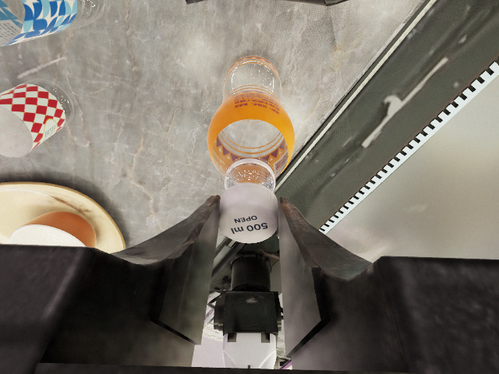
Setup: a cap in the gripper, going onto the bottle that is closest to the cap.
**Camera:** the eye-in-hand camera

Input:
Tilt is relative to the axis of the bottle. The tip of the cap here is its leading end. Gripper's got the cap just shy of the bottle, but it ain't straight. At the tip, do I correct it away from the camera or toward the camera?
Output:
Away
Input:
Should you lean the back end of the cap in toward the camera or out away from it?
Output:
toward
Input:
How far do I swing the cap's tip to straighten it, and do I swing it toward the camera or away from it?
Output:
4.1°, away from the camera
